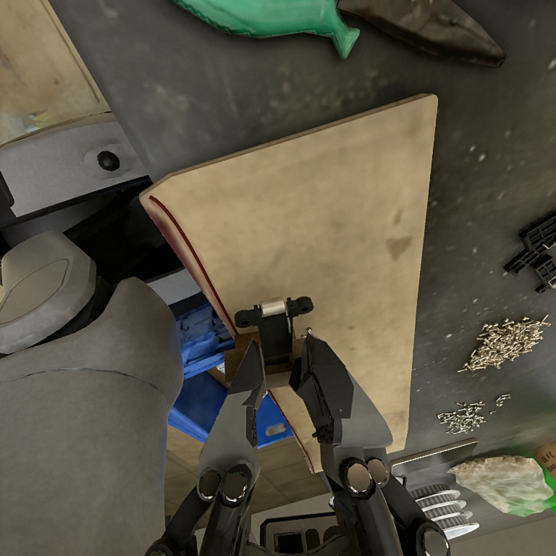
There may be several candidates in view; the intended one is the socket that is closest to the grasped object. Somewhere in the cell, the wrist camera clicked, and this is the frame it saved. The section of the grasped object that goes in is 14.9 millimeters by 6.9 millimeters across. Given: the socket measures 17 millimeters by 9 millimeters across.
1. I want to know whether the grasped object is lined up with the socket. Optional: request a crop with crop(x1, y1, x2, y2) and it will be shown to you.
crop(230, 290, 330, 390)
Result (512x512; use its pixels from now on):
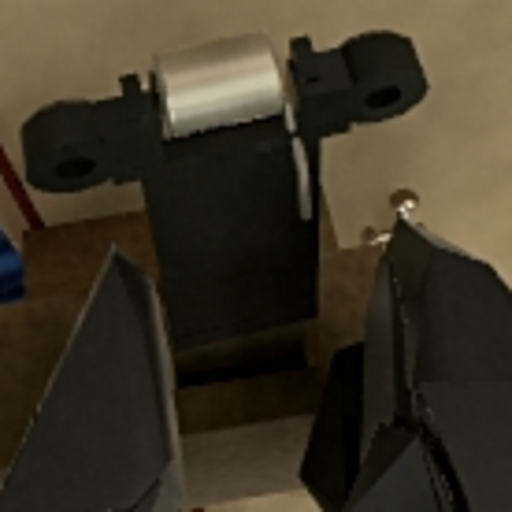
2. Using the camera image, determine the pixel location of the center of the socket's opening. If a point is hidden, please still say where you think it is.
[239, 336]
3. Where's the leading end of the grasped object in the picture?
[240, 308]
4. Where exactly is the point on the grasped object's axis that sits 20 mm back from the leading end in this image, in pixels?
[231, 224]
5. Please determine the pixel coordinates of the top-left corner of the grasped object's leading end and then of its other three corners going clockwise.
[163, 295], [300, 262], [318, 322], [176, 357]
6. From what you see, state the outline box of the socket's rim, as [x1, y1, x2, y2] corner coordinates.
[158, 284, 323, 390]
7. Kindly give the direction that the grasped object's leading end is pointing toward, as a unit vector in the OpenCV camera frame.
[0.03, 0.61, 0.79]
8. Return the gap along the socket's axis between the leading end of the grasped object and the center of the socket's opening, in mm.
10.2
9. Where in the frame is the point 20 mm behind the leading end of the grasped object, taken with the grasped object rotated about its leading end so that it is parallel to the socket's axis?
[234, 243]
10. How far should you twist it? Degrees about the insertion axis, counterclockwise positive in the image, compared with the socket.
-5
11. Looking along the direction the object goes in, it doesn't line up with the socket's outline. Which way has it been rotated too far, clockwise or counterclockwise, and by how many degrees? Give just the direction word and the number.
counterclockwise 5
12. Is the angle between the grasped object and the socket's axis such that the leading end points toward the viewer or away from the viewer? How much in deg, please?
5° toward
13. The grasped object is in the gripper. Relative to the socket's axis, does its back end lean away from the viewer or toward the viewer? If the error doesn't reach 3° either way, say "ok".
away
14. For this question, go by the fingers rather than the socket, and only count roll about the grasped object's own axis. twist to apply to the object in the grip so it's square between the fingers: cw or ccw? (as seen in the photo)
cw
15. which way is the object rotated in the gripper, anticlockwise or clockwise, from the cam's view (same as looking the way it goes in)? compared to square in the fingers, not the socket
anticlockwise
